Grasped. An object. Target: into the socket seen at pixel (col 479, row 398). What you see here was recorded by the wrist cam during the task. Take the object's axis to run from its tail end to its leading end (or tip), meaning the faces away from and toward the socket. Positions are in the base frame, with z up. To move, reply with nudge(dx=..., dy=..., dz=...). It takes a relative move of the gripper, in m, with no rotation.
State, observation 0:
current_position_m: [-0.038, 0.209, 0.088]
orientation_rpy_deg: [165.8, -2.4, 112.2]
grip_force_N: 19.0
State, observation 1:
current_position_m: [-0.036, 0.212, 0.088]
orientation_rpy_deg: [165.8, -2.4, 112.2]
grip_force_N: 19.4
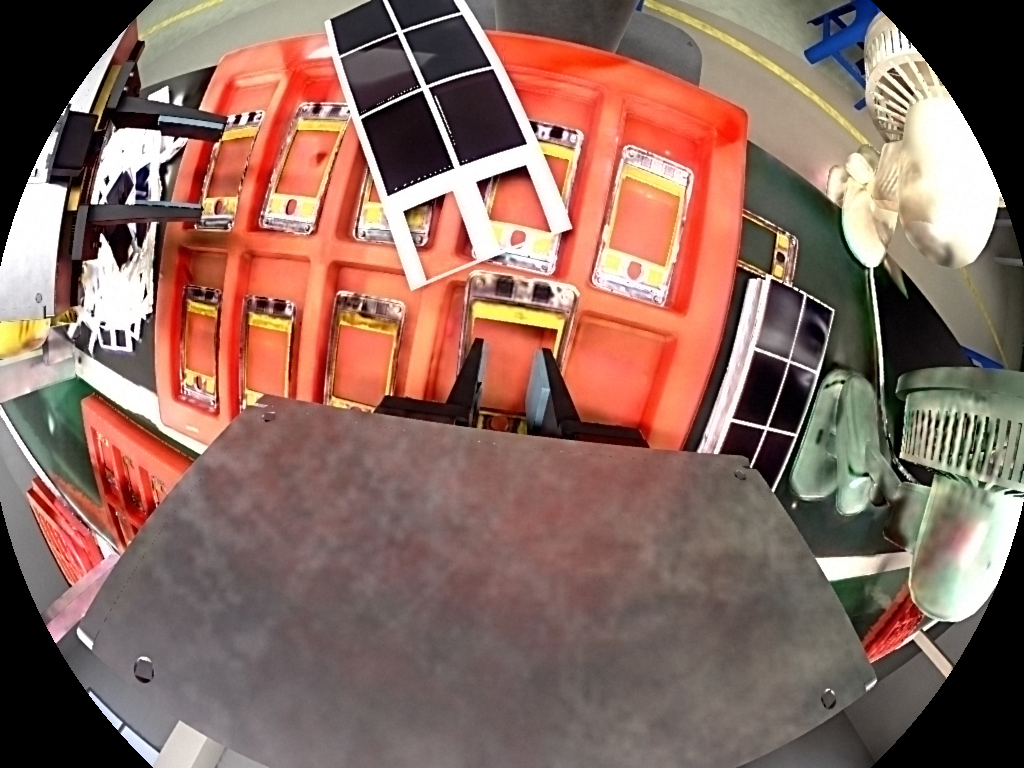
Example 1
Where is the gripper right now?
[-0.036, 0.212, 0.088]
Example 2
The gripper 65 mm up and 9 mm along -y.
nudge(dx=0.000, dy=-0.009, dz=0.065)
